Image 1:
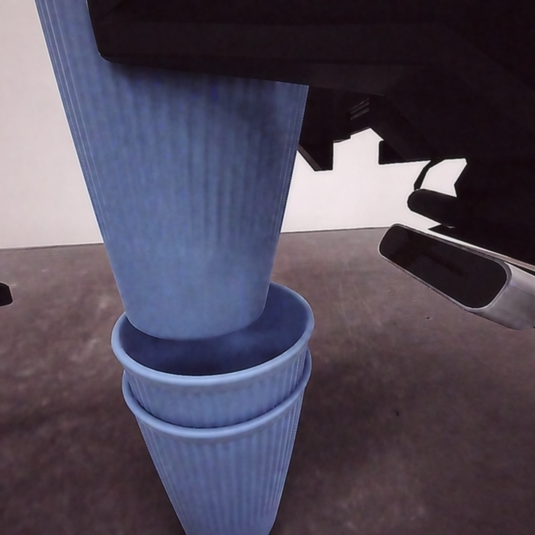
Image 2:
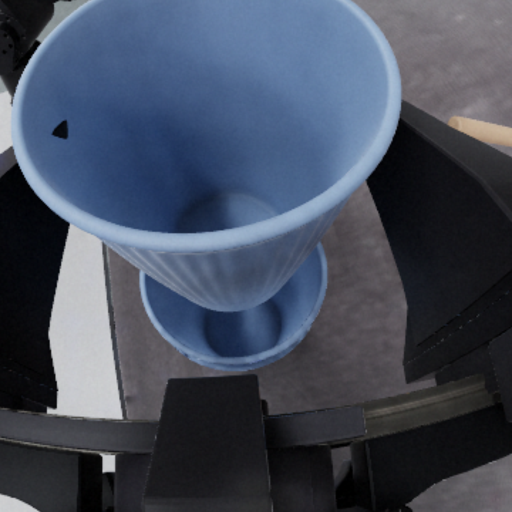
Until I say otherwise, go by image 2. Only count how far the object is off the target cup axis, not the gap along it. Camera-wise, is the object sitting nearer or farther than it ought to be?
farther
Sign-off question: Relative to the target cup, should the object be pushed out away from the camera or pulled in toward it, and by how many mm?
In toward the camera, 7.6 mm
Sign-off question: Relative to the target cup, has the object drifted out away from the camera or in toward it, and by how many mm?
Out away from the camera, 7.6 mm
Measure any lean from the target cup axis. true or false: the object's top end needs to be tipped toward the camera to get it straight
false
